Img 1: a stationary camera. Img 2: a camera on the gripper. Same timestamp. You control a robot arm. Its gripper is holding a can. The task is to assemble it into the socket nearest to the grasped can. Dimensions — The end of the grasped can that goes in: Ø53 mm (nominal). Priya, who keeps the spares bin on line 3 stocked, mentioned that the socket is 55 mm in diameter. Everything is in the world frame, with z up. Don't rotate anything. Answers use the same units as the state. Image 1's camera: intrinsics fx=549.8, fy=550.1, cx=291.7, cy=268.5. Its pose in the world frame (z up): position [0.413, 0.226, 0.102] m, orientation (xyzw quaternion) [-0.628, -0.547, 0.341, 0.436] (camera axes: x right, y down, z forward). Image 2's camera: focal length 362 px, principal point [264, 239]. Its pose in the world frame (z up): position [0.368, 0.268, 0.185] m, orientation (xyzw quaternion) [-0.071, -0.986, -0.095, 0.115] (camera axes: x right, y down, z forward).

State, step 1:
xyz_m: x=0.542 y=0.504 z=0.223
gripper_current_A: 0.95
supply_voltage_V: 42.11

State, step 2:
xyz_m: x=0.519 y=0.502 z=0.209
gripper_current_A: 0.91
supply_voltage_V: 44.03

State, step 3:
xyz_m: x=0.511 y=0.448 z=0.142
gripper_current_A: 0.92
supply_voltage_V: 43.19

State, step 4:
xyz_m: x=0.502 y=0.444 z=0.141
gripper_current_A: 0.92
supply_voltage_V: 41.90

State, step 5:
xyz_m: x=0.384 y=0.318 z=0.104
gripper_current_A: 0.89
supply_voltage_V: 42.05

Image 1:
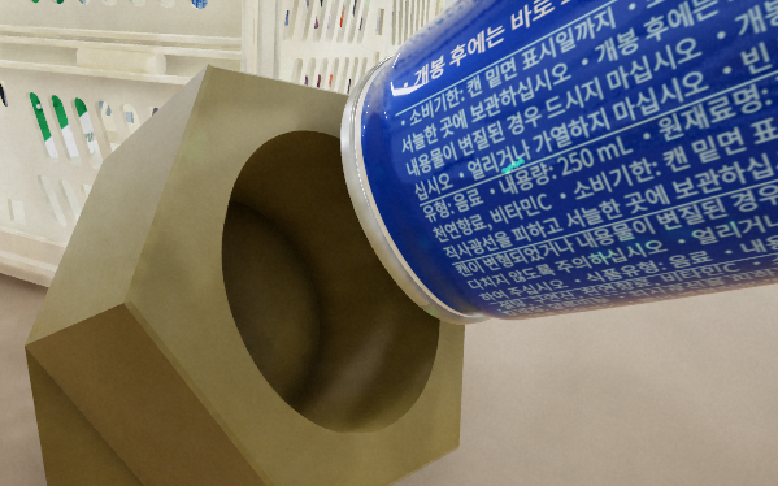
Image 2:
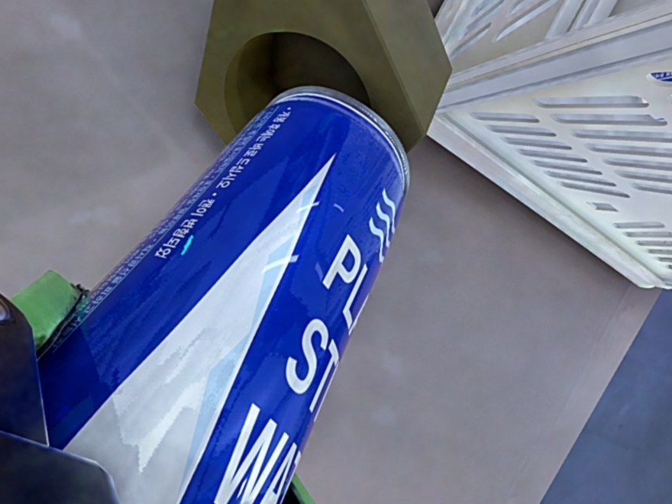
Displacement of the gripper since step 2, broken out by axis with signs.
x=-0.135 y=-0.184 z=-0.105
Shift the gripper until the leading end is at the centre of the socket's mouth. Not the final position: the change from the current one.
x=0.004 y=-0.017 z=-0.015
